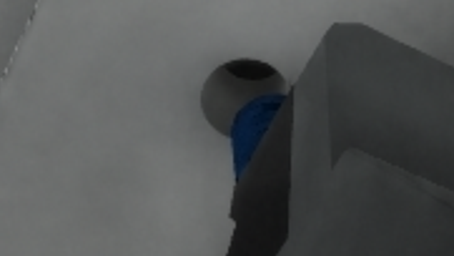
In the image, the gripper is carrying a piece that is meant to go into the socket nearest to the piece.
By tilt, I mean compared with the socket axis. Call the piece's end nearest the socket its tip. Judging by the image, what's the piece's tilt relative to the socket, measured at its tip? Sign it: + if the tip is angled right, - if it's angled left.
-8°

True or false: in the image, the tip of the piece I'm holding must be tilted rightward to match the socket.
True

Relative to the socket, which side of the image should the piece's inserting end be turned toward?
Right

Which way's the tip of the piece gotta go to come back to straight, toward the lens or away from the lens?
Away

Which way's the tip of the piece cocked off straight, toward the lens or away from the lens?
Toward

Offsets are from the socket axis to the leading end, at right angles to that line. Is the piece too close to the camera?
No.

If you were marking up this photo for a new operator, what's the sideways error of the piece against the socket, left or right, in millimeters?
Right, 2.9 mm

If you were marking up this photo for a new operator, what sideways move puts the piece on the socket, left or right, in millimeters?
Left, 2.9 mm
